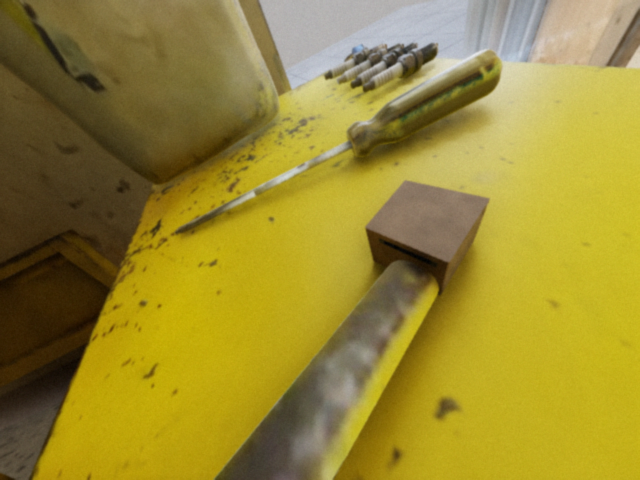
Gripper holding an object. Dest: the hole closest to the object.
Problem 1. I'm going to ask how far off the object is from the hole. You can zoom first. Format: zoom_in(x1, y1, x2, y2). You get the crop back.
zoom_in(300, 190, 530, 420)
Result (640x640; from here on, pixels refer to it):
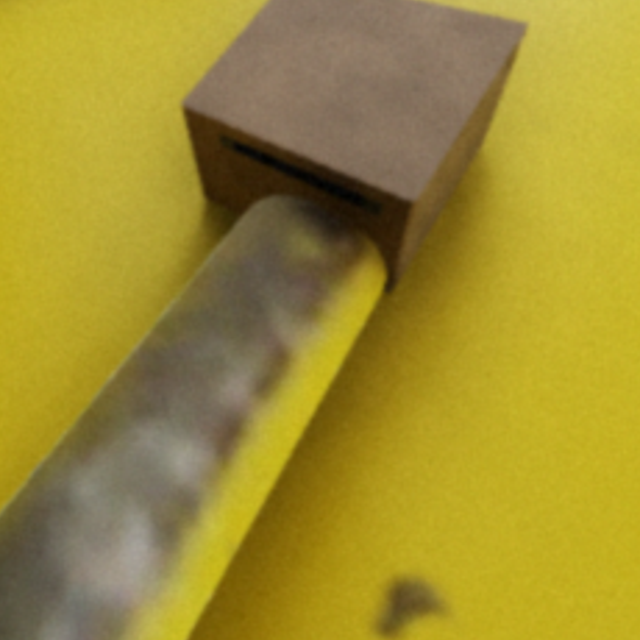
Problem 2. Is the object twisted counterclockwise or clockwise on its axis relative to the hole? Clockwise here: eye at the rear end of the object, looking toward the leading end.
Clockwise
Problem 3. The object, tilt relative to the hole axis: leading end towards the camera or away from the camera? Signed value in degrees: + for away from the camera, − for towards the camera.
15
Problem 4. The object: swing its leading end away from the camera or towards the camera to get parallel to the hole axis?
Towards
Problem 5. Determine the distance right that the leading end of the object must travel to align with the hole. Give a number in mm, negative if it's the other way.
-7.1
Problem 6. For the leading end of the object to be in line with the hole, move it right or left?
Left
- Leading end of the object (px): (333, 217)
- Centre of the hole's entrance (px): (293, 171)
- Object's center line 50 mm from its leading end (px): (76, 580)
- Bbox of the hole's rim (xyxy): [232, 139, 363, 207]
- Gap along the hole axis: 2.2 mm
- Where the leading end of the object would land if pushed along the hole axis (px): (341, 205)
